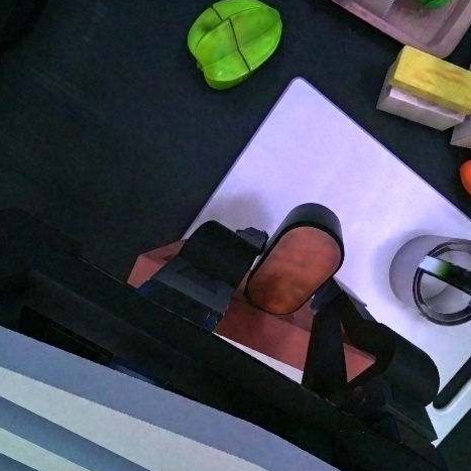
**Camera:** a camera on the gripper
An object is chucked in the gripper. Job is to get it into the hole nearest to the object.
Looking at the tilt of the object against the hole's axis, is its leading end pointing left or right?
Left
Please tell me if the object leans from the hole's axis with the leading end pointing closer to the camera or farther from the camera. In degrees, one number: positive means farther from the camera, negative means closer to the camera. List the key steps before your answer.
If it were straight, the object would be seen about 72° from end-on
It's seen about 49° from end-on
Its rear end leans 72 - 49 = 23° closer to the camera, so its leading end points farther from the camera
So: 23
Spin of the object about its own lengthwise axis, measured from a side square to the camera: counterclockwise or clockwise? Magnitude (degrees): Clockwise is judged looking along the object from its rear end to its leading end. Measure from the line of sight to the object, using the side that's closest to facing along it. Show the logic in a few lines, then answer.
Across its leading end, its midline runs from (257, 286) to (276, 298)
Square to the camera, that would run from (258, 284) to (275, 299)
So it's rolled about 14° counterclockwise
So: 14° counterclockwise
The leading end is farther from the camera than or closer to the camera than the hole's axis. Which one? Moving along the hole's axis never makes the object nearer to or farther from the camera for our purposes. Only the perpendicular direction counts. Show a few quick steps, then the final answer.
Leading end at (266, 292), hole at (268, 297)
Gap along the axis ≈ 6.7 mm
Pushed straight in, it lands at (262, 300)
Its miss has a component of 5.3 px closer to the camera
Scale that way ≈ 0.49 px/mm
Offset = 5.3 / 0.49 = 10.8 mm
So: Closer
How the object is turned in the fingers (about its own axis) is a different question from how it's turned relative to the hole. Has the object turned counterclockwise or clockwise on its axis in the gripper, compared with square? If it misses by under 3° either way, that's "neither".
neither
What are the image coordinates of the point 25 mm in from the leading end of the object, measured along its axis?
(286, 269)
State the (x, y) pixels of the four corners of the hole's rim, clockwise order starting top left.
(247, 279), (289, 299), (294, 320), (242, 296)
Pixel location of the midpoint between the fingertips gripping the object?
(291, 257)
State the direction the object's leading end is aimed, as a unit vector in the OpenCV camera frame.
[-0.51, 0.71, 0.48]
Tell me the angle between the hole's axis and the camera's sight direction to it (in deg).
71
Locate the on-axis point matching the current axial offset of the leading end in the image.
(272, 290)
